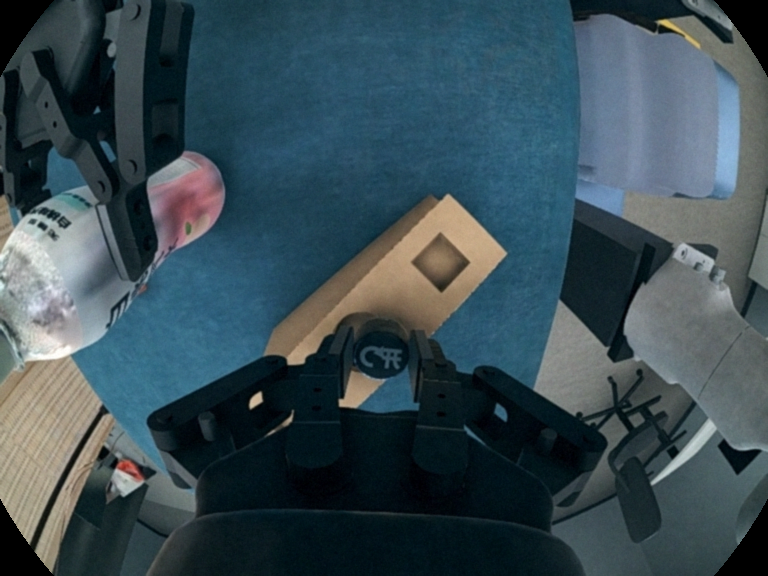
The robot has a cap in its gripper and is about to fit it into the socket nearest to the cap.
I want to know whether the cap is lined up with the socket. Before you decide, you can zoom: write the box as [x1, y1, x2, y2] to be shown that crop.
[310, 270, 500, 460]
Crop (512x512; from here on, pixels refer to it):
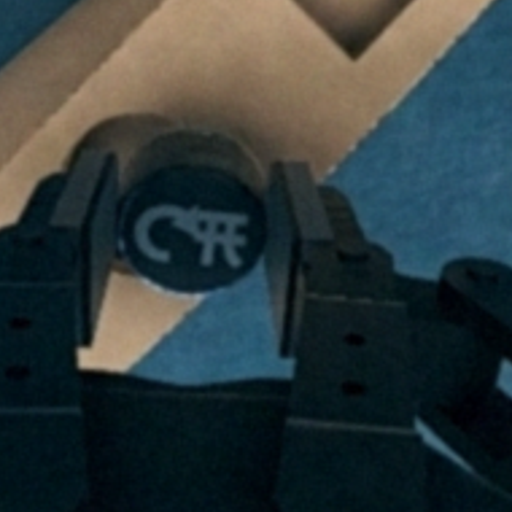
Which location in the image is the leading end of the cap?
(192,192)
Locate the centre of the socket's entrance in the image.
(139,196)
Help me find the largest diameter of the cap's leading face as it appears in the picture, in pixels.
146 px
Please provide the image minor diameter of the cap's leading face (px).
129 px
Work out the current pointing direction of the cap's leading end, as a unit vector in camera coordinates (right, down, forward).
[0.01, -0.28, 0.96]
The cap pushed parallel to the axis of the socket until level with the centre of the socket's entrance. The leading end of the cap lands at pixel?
(192,188)
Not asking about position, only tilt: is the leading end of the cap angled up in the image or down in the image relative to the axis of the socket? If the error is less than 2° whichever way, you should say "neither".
up
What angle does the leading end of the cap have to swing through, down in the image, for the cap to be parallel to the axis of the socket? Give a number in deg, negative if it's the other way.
17
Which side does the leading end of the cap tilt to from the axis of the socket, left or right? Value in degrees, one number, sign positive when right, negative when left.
1
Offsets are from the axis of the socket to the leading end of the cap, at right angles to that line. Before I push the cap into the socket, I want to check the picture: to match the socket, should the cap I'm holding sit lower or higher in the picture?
lower
